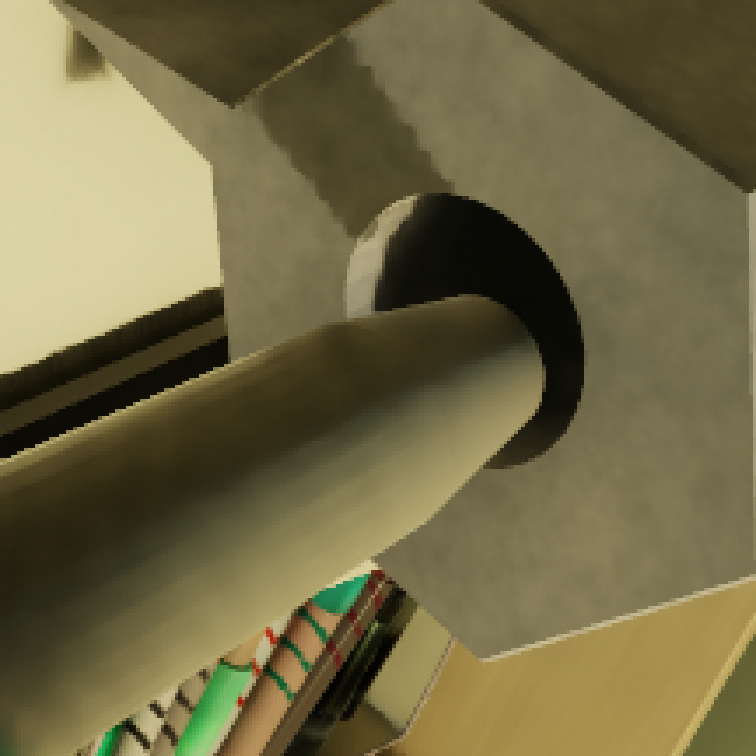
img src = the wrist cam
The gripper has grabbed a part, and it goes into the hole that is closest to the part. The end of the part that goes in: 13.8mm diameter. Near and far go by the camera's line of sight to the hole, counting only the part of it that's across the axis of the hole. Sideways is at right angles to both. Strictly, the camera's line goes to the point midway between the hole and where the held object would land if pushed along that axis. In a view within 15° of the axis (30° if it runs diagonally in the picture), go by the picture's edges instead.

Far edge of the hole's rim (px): (367, 382)
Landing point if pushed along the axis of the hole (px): (504, 352)
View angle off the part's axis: 41°
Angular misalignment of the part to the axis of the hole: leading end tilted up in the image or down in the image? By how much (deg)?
0°
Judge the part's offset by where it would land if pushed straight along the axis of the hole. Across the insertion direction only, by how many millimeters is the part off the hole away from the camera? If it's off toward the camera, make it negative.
-2.3 mm
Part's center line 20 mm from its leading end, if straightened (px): (271, 480)
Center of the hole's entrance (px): (459, 332)
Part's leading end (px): (487, 361)
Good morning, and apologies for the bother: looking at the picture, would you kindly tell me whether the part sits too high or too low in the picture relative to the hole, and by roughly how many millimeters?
Too low, by 2.3 mm
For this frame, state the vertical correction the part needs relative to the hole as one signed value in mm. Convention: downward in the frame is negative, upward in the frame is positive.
+2.3 mm
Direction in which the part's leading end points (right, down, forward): [0.70, -0.26, 0.66]
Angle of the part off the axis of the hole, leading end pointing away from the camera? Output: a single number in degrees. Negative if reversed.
-1
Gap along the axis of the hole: 1.8 mm
